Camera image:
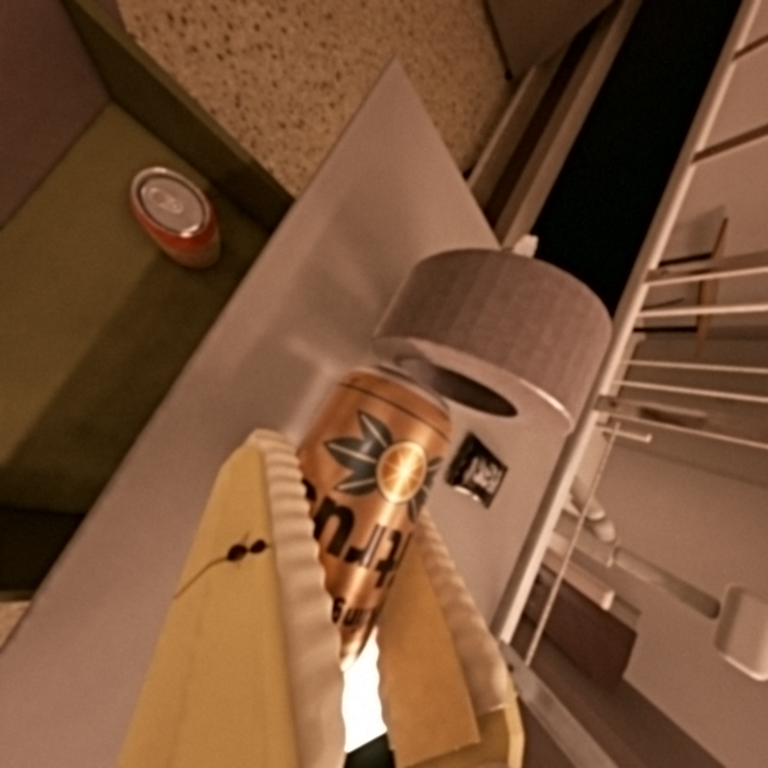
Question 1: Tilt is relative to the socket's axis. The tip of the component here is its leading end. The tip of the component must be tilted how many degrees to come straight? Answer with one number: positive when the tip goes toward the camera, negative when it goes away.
+8°
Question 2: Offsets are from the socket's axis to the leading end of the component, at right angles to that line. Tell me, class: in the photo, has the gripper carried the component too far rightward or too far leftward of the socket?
It has carried it too far leftward.
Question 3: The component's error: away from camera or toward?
Toward the camera.
